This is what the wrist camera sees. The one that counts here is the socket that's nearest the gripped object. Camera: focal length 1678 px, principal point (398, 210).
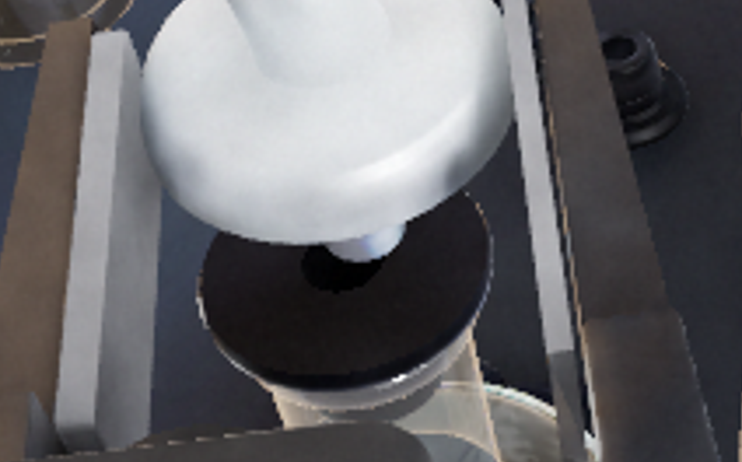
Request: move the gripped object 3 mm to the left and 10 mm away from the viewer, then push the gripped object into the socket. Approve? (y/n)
No. Tilt the gripped object's tail end 4° away from the viewer, pivoting on its lower end. Then make that move, and guide it straight in.
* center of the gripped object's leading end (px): (364, 231)
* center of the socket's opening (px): (342, 260)
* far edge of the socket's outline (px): (334, 231)
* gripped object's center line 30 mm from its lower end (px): (307, 12)
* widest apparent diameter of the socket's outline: 85 px
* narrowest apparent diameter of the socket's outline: 60 px
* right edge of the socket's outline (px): (383, 249)
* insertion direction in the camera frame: [0.17, 0.70, 0.70]
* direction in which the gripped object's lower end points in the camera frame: [0.15, 0.65, 0.74]
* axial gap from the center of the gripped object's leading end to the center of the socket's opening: 13 mm
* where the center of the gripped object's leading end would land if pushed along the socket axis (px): (387, 316)
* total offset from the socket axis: 10 mm
